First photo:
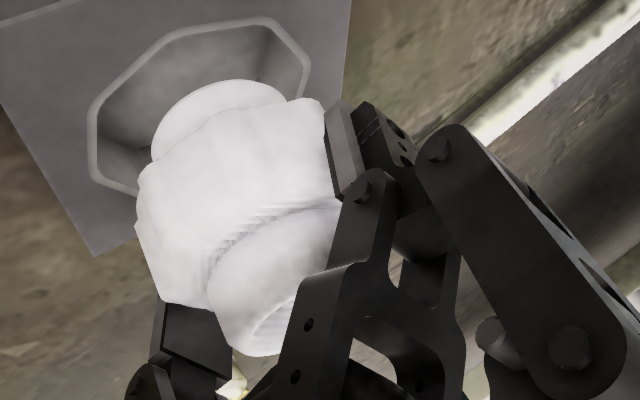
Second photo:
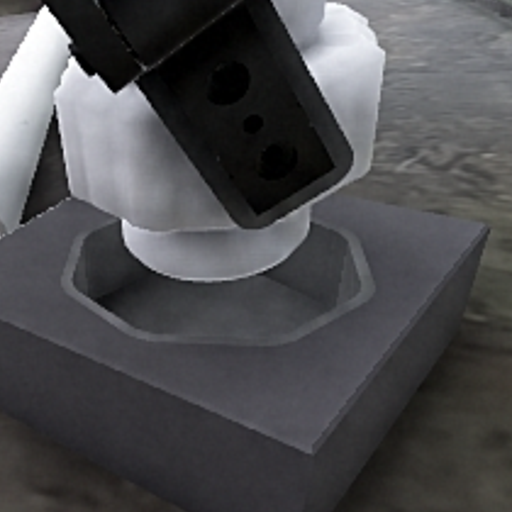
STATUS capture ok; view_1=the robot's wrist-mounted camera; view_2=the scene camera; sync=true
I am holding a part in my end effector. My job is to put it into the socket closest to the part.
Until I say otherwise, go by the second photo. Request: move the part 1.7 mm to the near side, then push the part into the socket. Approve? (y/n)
No. Tilt the part's back end 3.9 degrees right and 4.6 degrees to the far side, pivoting on its leading end. Then make that move, and guide it straight in.
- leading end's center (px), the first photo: (219, 128)
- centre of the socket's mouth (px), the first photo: (205, 118)
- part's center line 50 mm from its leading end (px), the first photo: (287, 266)
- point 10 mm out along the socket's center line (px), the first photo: (220, 141)
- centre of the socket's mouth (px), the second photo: (209, 259)
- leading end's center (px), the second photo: (213, 234)
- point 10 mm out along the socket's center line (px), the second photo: (211, 223)
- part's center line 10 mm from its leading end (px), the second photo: (212, 198)
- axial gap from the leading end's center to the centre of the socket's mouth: 6.0 mm
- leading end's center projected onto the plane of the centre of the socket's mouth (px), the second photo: (212, 256)
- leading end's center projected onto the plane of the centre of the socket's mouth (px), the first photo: (210, 115)

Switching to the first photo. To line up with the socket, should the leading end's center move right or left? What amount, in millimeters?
left, 1.8 mm
